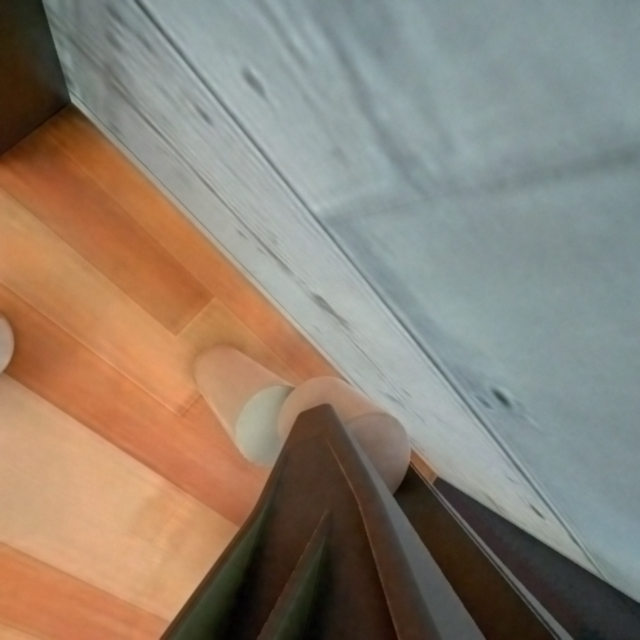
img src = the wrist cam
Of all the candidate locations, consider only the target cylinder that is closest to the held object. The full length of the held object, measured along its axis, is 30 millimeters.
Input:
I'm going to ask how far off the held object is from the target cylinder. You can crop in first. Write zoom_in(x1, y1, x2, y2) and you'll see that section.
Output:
zoom_in(170, 280, 410, 520)
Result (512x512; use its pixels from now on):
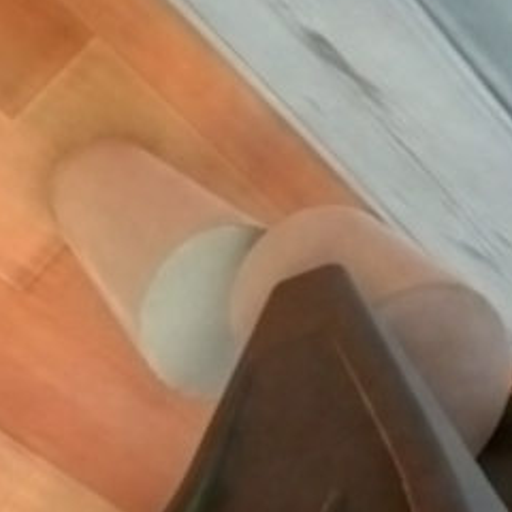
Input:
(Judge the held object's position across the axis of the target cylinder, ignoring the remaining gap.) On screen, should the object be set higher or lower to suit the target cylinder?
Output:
lower
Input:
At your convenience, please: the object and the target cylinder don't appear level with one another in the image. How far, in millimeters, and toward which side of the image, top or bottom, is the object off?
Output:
Toward the top, 6.2 mm
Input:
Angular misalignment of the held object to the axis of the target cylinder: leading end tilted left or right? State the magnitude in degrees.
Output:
4° right
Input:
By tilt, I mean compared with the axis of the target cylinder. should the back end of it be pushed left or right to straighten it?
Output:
right
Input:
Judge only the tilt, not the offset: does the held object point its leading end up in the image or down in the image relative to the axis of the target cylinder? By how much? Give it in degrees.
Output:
5° up
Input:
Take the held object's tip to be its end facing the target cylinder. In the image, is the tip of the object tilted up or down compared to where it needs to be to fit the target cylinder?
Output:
up
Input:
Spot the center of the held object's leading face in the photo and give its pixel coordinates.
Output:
(320, 295)
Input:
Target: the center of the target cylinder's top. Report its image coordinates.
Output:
(227, 311)
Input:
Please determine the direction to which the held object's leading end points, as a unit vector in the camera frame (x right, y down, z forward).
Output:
[-0.39, -0.18, 0.90]
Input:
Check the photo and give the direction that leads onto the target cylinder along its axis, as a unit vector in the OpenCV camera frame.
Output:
[-0.45, -0.10, 0.89]
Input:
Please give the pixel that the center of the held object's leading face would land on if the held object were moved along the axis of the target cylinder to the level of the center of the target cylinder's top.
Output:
(279, 266)
